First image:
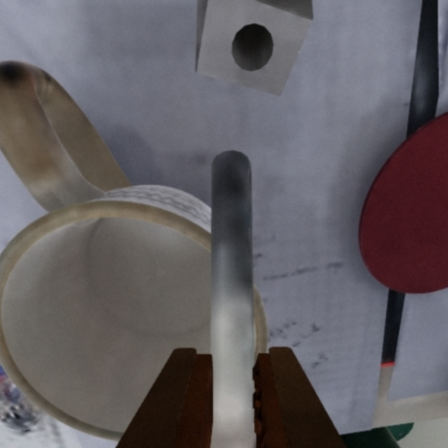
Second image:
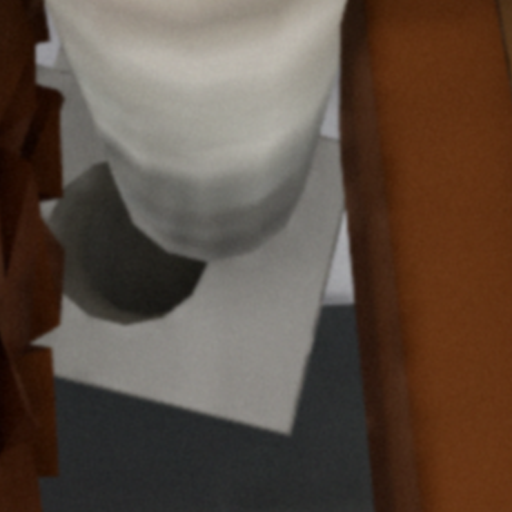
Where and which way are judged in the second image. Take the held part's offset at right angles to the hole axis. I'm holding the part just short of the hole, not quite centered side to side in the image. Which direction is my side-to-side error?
Rightward.
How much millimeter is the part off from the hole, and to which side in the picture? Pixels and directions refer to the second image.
5 mm to the right
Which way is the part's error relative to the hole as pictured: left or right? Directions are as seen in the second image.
Right
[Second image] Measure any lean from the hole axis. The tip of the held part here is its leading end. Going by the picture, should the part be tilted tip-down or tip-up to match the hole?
tip-up
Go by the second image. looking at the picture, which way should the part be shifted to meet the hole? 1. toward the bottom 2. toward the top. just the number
1
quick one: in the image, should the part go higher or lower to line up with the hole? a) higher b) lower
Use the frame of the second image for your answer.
b
